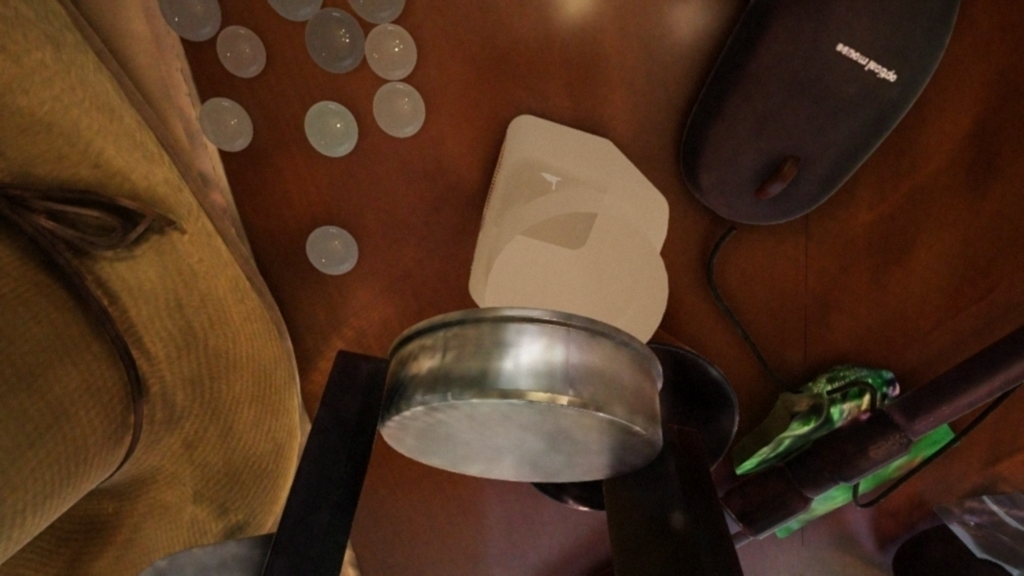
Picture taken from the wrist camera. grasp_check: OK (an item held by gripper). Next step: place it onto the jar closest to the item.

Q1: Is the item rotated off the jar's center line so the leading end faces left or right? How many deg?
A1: 8° right
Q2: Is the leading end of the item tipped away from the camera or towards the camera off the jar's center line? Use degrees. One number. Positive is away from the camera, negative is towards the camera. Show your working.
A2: If it were straight, the item would be seen about 36° from end-on
It's seen about 67° from end-on
Its tail end leans 67 - 36 = 31° away from the camera, so its leading end points towards the camera
Final answer: -31
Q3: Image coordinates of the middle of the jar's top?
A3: (575, 300)
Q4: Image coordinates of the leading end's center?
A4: (522, 375)
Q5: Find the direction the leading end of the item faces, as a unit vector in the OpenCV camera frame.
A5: [0.08, -0.84, 0.54]
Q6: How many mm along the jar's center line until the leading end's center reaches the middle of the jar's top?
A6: 25.4 mm
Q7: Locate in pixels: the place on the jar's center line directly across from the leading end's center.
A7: (591, 373)
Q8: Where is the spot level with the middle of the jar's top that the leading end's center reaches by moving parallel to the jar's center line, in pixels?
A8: (521, 302)
